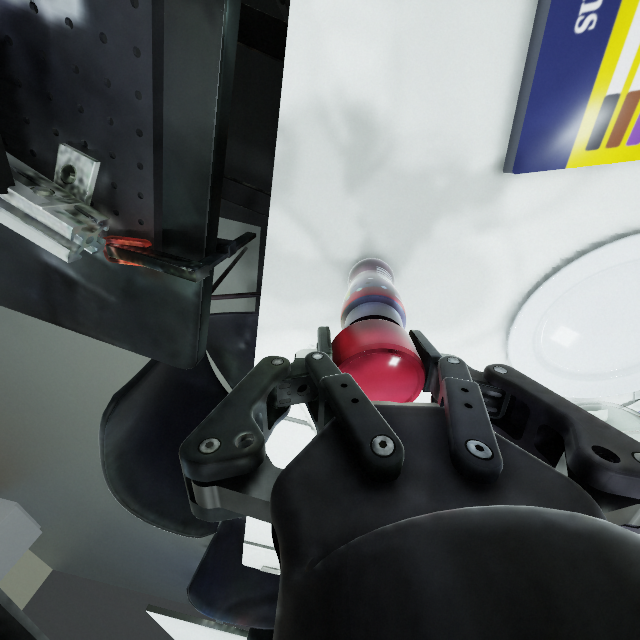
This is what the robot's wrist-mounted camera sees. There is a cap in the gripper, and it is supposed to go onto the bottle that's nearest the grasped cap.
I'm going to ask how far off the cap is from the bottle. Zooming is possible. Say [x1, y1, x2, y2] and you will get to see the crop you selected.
[300, 280, 420, 400]
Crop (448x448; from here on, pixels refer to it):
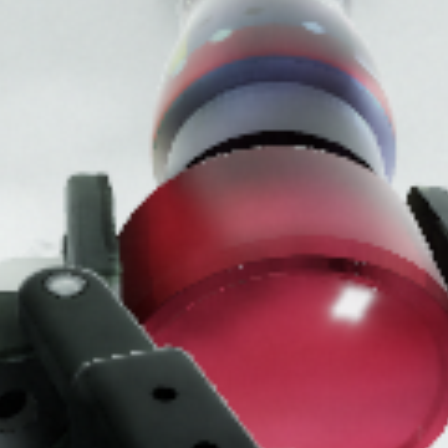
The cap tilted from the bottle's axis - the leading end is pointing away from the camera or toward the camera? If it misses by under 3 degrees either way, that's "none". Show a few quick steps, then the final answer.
If it were straight, the cap would be seen about 39° from end-on
It's seen about 38° from end-on
Its back end leans 39 - 38 = 1° toward the camera, so its leading end points away from the camera
Final answer: none
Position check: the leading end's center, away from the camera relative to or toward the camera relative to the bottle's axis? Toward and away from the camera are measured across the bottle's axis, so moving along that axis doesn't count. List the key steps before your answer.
Leading end at (261, 277), bottle at (275, 230)
Gap along the axis ≈ 16.7 mm
Pushed straight on, it lands at (259, 219)
Its miss has a component of 11.7 px toward the camera
Scale that way ≈ 4.49 px/mm
Offset = 11.7 / 4.49 = 2.6 mm
Final answer: Toward
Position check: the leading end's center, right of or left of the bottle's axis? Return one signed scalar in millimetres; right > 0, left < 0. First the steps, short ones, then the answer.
Leading end at (261, 277), bottle at (275, 230)
Gap along the axis ≈ 16.7 mm
Pushed straight on, it lands at (259, 219)
Its miss has a component of 15.7 px left
Scale that way ≈ 5.6 px/mm
Offset = 15.7 / 5.6 = 2.8 mm
Final answer: -2.8
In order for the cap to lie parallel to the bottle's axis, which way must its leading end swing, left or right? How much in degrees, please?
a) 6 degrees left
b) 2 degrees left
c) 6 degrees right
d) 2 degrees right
c
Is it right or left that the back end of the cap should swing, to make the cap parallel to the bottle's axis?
Left
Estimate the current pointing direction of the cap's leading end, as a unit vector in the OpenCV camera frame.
[0.04, -0.50, 0.87]
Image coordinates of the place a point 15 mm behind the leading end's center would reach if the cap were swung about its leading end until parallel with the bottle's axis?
(264, 338)
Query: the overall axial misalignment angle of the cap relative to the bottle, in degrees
6
